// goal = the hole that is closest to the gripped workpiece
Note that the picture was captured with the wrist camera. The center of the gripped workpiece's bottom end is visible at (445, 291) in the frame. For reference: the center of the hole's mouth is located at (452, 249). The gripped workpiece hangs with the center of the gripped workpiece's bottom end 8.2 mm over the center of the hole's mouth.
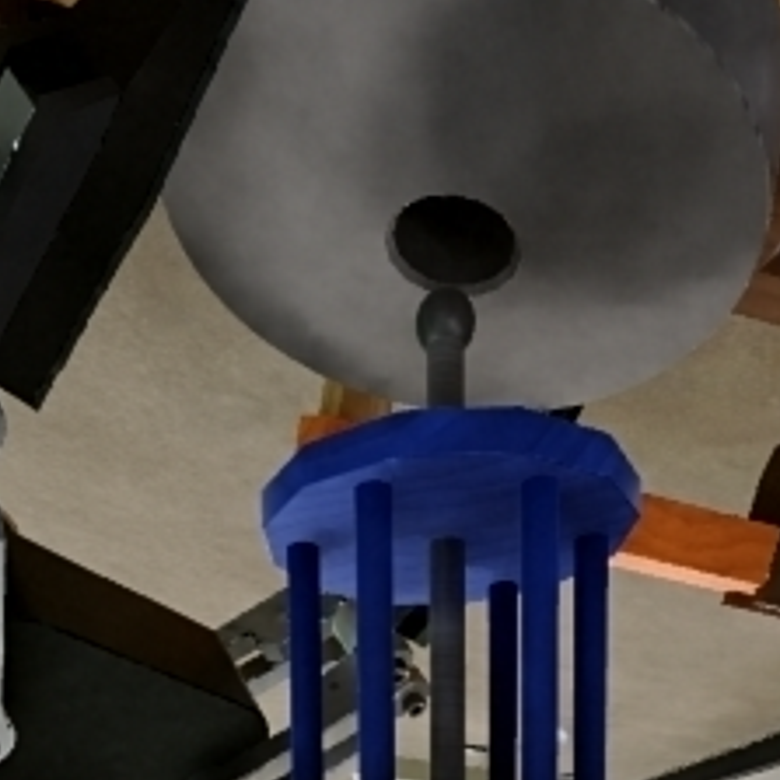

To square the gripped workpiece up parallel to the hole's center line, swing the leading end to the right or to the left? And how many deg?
Right, 10.0°

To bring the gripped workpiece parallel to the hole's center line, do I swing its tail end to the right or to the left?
Left

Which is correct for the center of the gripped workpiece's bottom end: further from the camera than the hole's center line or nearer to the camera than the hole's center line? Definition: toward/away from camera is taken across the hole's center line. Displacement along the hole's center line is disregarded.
Nearer

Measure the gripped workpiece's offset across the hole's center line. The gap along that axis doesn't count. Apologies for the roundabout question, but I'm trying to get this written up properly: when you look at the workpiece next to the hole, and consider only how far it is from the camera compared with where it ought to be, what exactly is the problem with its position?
It's too close to the camera

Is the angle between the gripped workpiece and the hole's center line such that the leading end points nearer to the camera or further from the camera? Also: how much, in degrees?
Nearer, 0.2°

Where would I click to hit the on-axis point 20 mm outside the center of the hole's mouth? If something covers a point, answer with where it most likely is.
(428, 402)

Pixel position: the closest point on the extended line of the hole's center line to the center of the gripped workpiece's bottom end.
(442, 312)

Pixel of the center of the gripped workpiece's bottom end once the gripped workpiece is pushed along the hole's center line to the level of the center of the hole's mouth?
(455, 226)
